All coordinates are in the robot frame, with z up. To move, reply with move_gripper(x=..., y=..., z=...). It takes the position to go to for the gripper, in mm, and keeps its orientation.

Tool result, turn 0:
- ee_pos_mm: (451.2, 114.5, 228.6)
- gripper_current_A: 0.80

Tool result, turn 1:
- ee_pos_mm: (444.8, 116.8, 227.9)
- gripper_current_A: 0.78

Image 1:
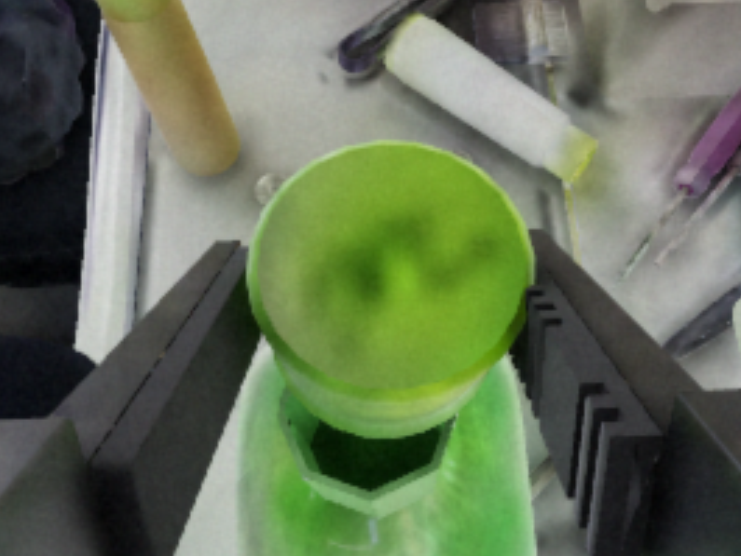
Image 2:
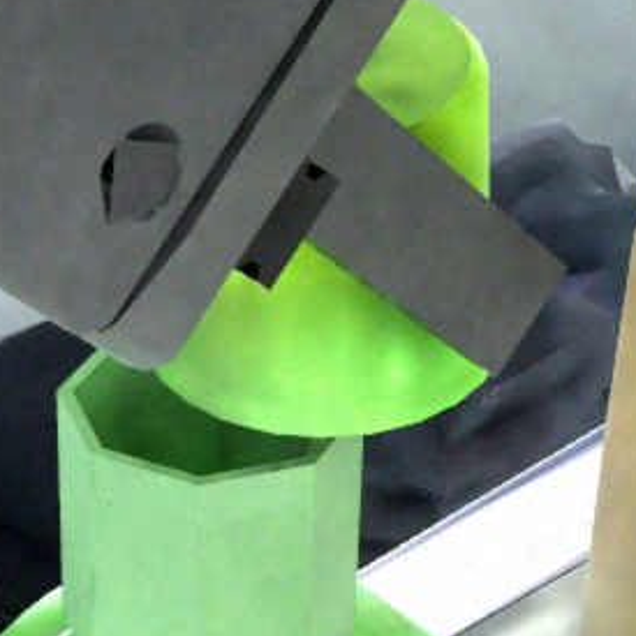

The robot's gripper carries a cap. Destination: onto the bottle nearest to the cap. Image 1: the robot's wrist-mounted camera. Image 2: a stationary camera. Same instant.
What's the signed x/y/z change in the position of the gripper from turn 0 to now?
(-6.4, 2.3, -0.7)
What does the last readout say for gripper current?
0.78 A
